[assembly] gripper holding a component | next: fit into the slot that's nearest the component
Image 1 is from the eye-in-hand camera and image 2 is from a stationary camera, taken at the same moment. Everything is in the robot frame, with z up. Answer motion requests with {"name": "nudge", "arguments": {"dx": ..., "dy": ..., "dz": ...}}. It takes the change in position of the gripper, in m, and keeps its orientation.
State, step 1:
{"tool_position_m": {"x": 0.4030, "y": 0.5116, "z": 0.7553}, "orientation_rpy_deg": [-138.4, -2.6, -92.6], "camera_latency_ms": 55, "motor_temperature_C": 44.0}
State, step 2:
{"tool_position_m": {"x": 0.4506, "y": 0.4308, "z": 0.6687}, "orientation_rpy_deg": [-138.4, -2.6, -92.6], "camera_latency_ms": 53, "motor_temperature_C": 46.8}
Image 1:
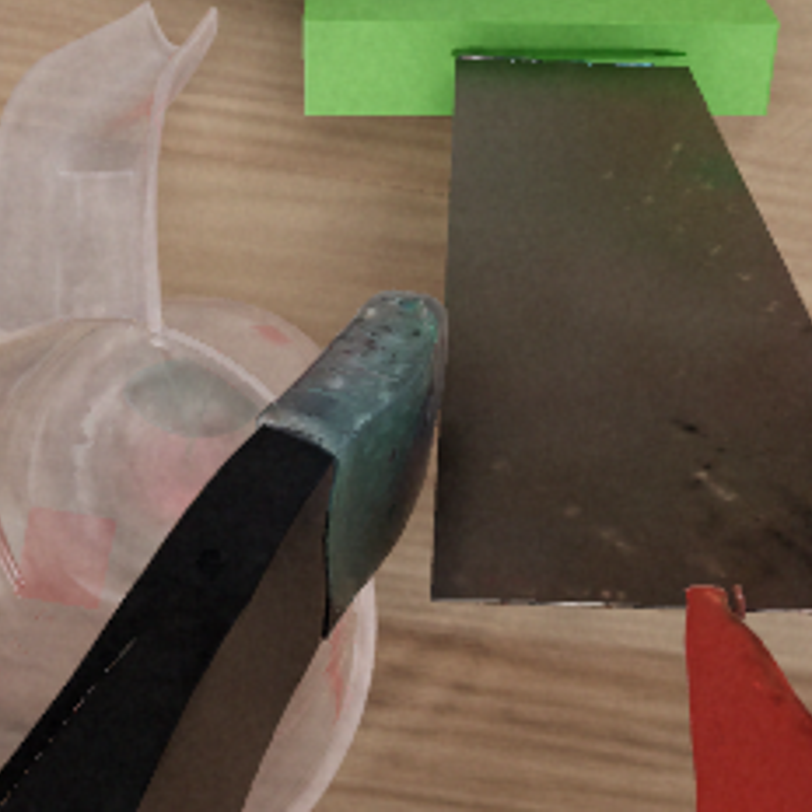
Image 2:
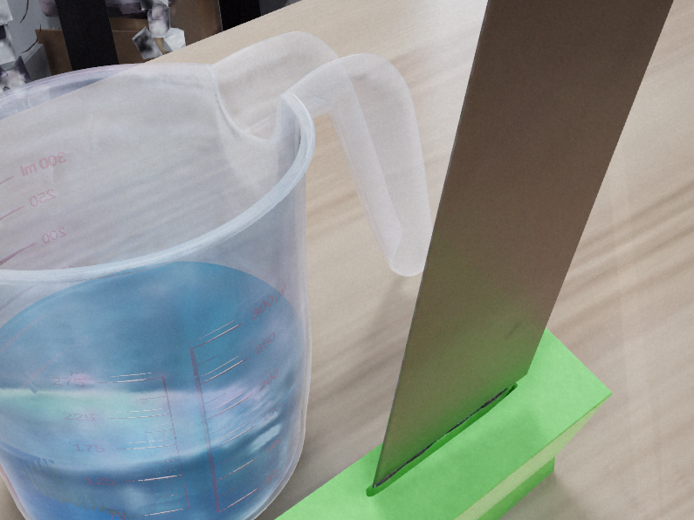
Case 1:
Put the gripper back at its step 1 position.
{"name": "nudge", "arguments": {"dx": -0.0476, "dy": 0.0808, "dz": 0.0866}}
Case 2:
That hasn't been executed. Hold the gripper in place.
{"name": "nudge", "arguments": {"dx": 0.0000, "dy": 0.0000, "dz": 0.0000}}
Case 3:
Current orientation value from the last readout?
[-138.4, -2.6, -92.6]
